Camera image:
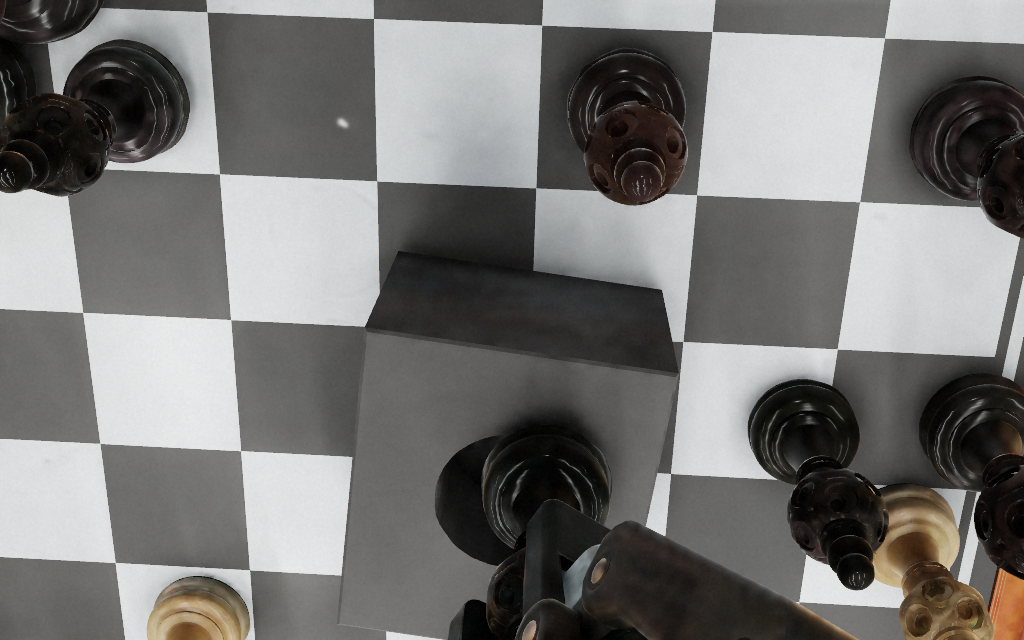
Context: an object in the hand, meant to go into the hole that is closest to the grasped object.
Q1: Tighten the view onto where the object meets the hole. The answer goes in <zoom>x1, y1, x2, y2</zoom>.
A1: <zoom>340, 270, 690, 620</zoom>
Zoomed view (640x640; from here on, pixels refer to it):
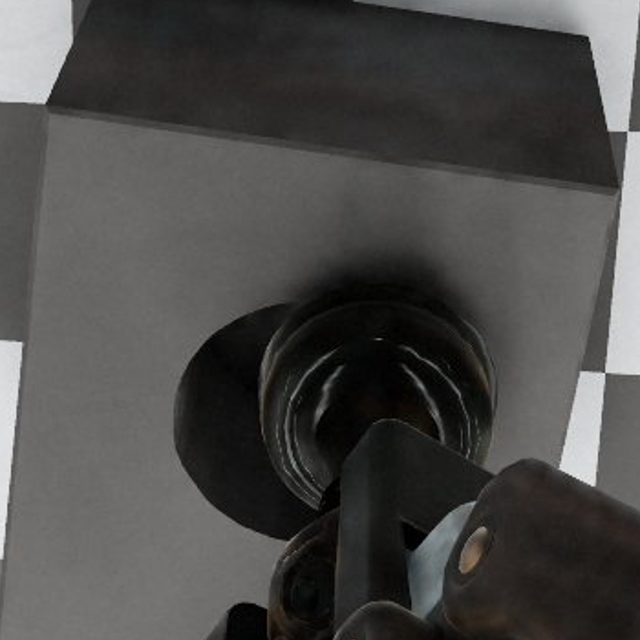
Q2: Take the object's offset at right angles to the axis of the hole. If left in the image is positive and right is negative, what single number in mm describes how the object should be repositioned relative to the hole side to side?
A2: +7.6 mm
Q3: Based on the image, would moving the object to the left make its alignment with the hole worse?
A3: No
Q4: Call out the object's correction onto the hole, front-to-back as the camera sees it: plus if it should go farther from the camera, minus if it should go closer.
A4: +8.5 mm
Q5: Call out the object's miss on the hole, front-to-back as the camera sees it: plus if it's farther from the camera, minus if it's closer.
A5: -8.5 mm
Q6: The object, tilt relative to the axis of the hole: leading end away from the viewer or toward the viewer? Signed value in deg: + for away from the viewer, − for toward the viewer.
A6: 0
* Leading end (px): (379, 387)
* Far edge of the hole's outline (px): (306, 545)
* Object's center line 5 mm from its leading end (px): (377, 408)
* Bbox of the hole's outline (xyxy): [173, 301, 452, 544]
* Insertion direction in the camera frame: [0.05, -0.38, 0.92]
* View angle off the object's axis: 31 deg
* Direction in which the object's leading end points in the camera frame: [0.06, -0.38, 0.92]
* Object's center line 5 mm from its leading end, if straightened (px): (378, 408)
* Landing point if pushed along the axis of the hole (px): (379, 371)
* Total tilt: 0 deg
